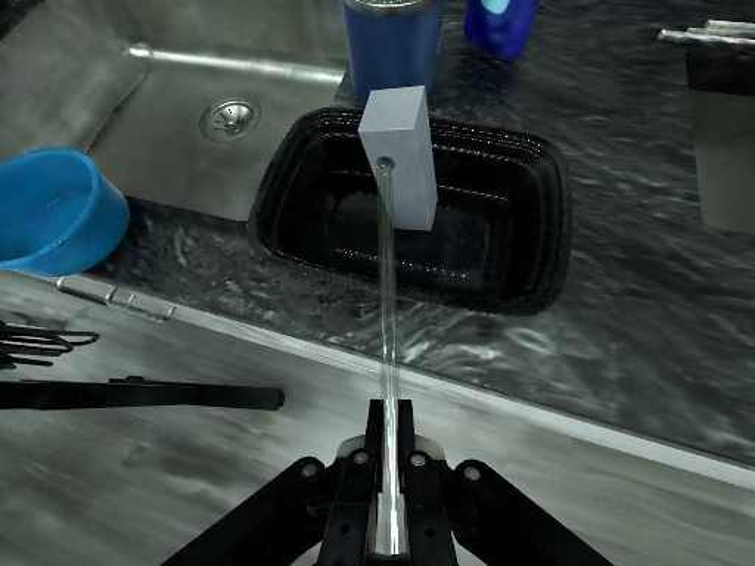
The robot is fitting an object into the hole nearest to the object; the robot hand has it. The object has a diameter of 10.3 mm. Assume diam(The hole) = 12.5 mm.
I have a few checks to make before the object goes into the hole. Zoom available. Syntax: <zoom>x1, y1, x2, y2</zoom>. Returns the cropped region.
<zoom>290, 100, 440, 250</zoom>
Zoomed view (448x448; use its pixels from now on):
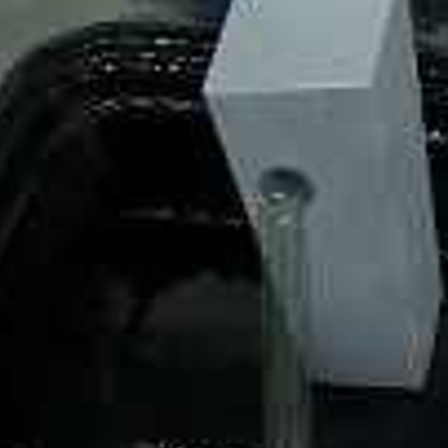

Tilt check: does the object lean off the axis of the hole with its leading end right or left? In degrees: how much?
Left, 14.4°
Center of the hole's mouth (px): (286,189)
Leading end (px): (282,205)
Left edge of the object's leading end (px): (258,203)
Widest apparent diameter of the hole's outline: 57 px
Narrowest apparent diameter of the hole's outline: 40 px
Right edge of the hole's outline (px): (313,198)
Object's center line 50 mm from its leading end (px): (287,414)
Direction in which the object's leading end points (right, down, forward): [-0.02, -0.96, 0.29]
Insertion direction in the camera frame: [0.23, -0.92, 0.33]
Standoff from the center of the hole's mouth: 3.8 mm
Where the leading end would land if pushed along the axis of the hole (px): (286,192)
